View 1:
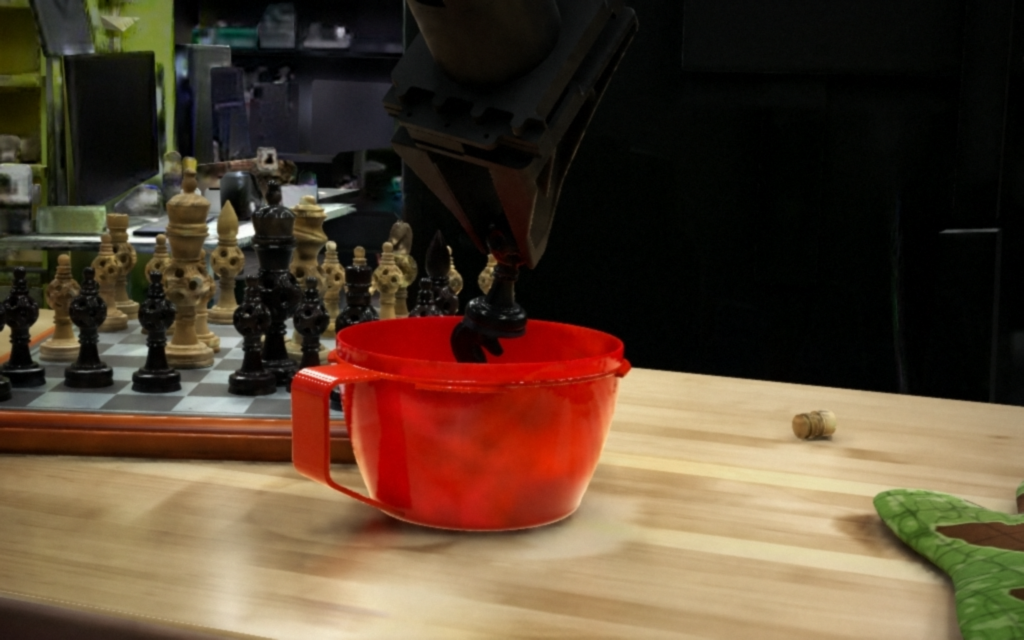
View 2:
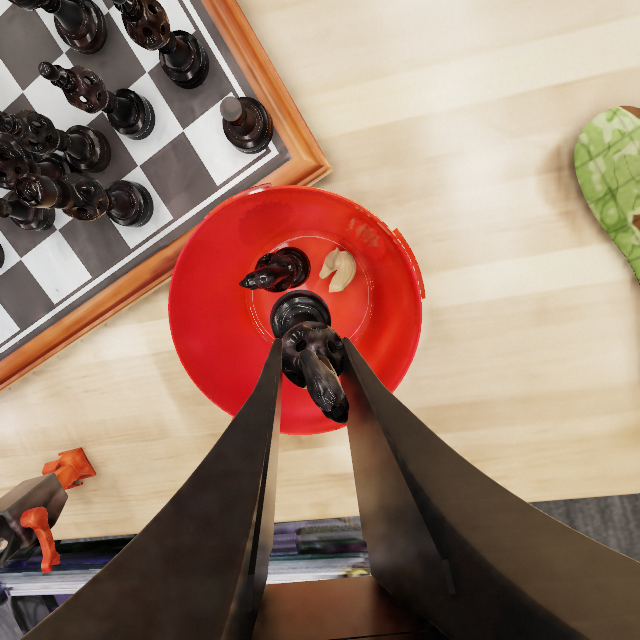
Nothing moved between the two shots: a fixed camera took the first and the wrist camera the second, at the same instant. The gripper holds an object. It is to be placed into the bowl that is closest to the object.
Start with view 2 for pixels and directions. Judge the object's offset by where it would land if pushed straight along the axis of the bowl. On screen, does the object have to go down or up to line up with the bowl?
Down
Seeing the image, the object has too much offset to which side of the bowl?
The right
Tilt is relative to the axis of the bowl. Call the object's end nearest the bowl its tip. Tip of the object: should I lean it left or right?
Right.
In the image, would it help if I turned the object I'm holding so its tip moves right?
Yes
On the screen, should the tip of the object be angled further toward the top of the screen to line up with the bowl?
No
